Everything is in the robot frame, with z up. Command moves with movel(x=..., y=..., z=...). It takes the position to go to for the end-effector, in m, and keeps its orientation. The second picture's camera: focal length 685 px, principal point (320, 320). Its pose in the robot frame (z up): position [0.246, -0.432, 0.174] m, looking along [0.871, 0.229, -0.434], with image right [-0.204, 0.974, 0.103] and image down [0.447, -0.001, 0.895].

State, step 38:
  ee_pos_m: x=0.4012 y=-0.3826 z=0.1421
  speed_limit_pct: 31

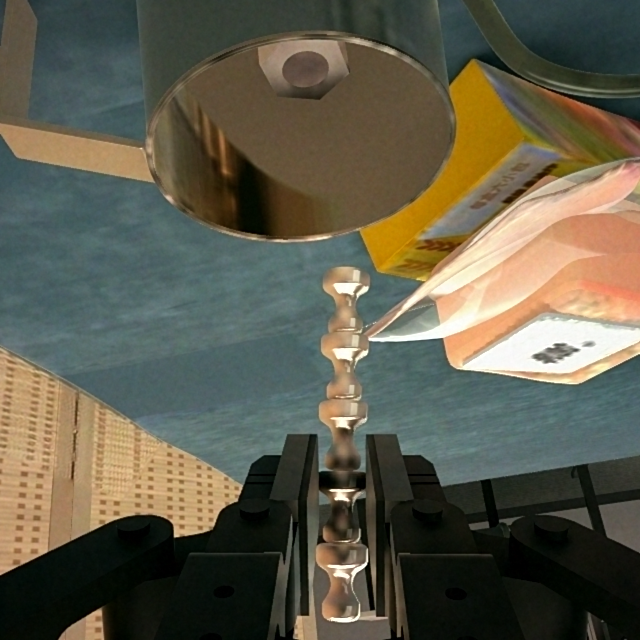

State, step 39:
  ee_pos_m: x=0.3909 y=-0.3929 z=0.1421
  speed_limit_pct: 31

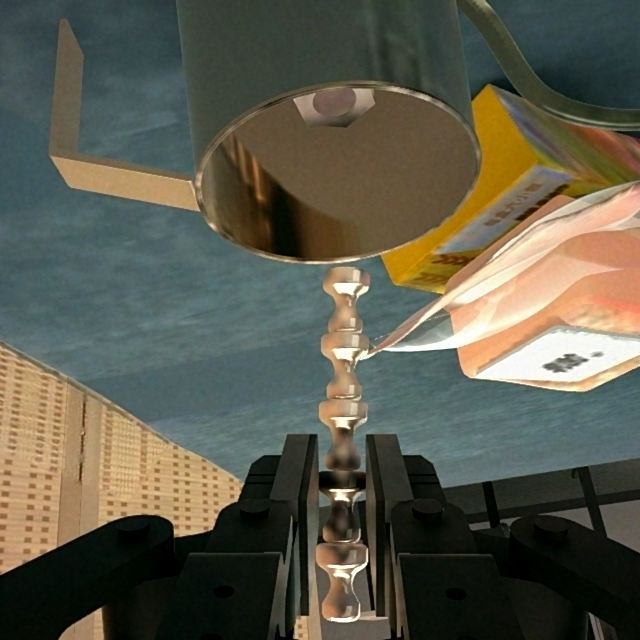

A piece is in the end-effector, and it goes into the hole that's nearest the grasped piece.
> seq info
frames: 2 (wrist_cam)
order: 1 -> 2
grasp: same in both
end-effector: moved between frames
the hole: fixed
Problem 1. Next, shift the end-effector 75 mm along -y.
movel(x=0.3909, y=-0.4679, z=0.1421)
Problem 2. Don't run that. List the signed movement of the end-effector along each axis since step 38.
x=-0.0103 y=-0.0103 z=0.0000
